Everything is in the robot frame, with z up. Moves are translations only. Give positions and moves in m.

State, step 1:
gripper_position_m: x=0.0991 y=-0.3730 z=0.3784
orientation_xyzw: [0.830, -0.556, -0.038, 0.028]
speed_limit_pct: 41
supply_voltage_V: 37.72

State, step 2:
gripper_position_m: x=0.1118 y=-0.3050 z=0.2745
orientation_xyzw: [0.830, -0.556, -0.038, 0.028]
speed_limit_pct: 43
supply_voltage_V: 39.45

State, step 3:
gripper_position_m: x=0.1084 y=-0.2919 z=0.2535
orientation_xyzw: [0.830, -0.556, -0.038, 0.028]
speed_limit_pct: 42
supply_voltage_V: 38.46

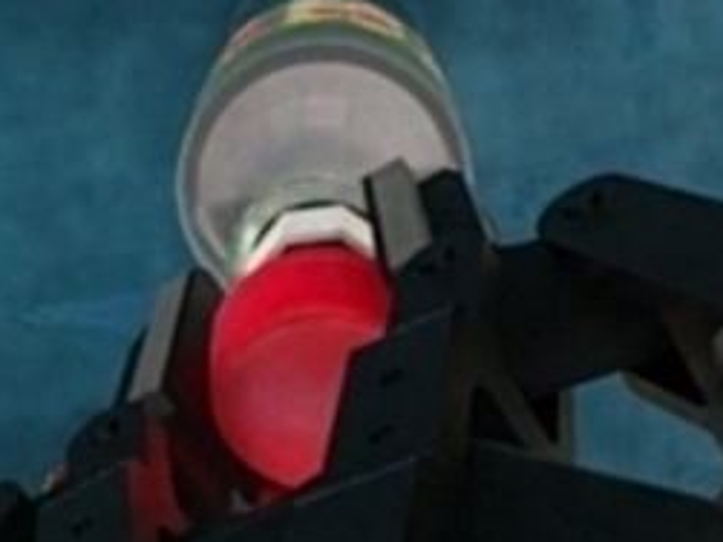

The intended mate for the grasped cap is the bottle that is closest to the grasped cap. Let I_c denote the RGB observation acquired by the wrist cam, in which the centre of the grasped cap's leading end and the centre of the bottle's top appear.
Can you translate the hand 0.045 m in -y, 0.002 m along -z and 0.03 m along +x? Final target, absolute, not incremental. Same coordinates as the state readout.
x=0.1384 y=-0.3369 z=0.2515
